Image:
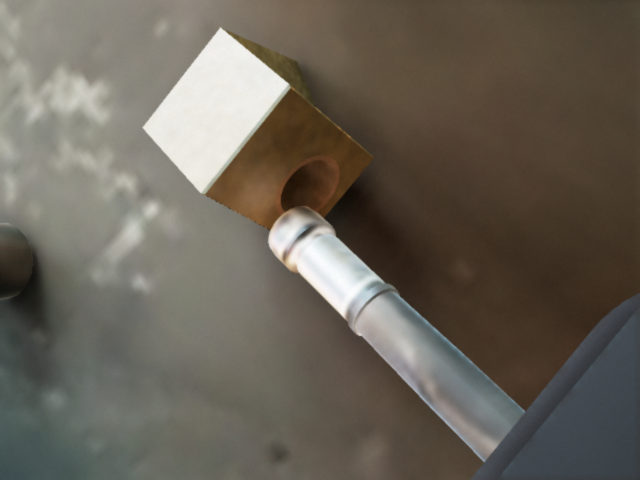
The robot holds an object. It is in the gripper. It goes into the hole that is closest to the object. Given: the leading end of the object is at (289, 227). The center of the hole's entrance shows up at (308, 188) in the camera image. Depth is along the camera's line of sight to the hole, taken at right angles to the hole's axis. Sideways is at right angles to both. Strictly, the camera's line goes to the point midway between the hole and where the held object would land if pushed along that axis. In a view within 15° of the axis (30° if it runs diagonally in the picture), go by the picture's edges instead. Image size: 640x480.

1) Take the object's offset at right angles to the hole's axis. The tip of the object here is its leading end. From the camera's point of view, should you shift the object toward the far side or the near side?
The far side
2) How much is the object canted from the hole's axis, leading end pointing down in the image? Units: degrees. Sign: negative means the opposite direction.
1
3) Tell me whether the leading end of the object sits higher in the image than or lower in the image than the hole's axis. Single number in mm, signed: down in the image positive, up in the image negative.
9.5
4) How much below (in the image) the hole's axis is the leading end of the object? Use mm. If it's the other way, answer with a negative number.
9.5
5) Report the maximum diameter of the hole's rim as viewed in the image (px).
67 px
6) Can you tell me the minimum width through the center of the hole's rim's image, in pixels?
41 px
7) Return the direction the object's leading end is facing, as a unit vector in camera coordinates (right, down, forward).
[-0.59, -0.56, 0.58]
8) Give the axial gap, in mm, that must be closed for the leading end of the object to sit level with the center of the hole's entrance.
6.9 mm
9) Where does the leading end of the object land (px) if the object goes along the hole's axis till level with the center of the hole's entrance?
(273, 210)
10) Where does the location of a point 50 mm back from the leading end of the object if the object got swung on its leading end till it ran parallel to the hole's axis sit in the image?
(436, 378)
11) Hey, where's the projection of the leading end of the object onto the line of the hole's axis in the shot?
(325, 204)
